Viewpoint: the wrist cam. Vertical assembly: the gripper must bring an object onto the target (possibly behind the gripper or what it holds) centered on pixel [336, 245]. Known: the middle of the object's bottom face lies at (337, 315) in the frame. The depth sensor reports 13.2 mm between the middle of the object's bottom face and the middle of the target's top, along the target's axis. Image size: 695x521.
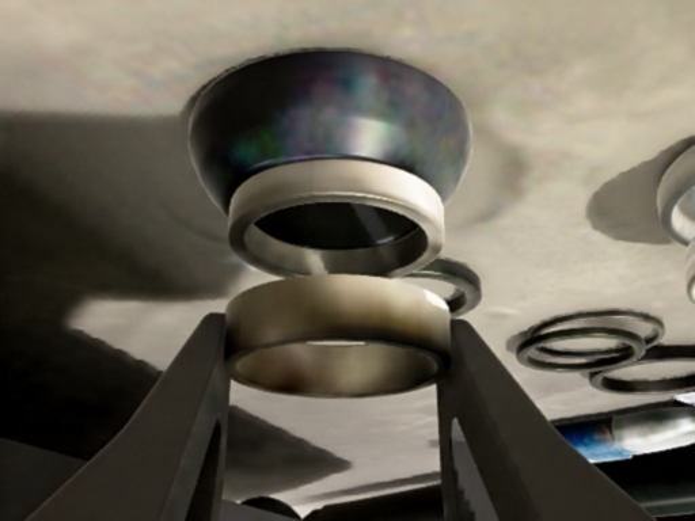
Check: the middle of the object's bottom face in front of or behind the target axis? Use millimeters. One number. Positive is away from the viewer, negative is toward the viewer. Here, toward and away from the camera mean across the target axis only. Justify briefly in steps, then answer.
Leading end at (337, 315), target at (336, 245)
Gap along the axis ≈ 13.2 mm
Pushed straight on, it lands at (338, 237)
Its miss has a component of 7.4 px toward the viewer
Scale that way ≈ 2.63 px/mm
Offset = 7.4 / 2.63 = 2.8 mm
So: -2.8
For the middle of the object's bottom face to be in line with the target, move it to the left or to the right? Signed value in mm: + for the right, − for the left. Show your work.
Leading end at (337, 315), target at (336, 245)
Gap along the axis ≈ 13.2 mm
Pushed straight on, it lands at (338, 237)
Its miss has a component of 2.1 px to the right
Scale that way ≈ 6.2 px/mm
Offset = 2.1 / 6.2 = 0.3 mm
So: -0.3
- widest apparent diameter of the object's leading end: 223 px
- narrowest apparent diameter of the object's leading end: 75 px
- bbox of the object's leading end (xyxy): [225, 273, 448, 348]
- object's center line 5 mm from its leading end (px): (337, 346)
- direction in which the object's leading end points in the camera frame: [0.00, -0.92, 0.39]
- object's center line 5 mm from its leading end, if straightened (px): (336, 346)
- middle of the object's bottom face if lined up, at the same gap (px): (335, 321)
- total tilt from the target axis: 1 deg
